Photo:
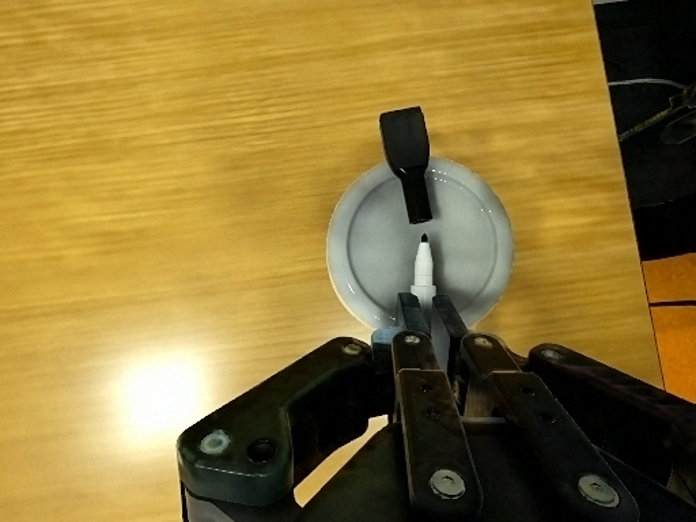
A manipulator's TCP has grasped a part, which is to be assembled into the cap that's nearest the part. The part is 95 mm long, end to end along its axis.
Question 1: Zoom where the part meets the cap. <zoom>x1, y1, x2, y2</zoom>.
<zoom>350, 190, 490, 330</zoom>
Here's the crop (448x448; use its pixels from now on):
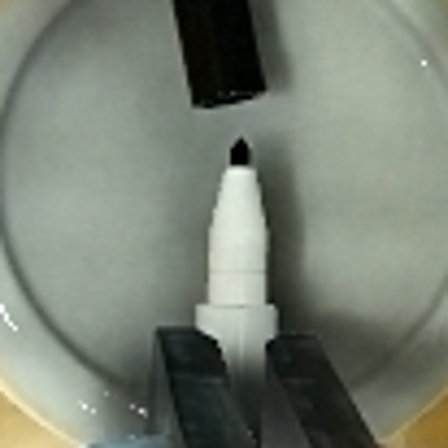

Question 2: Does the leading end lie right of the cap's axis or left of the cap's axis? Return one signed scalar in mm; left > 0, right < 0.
-0.5

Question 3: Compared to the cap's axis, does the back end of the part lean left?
Yes

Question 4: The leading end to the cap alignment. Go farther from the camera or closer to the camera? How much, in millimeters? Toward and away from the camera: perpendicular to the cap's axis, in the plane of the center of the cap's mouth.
Unclear from this view: probably between 1.0 mm farther and 19.0 mm farther. A closer look or another angle would help.

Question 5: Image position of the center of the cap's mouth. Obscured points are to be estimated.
[230, 100]

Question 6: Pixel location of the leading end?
[240, 136]

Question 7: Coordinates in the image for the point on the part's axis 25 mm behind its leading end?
[236, 336]

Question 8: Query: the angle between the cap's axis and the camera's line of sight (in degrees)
82°

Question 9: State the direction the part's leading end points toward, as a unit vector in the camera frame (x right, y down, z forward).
[0.03, -1.00, 0.04]

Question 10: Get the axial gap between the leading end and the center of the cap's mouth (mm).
5.3 mm

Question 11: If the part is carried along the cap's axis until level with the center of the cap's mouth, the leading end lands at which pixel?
[232, 94]
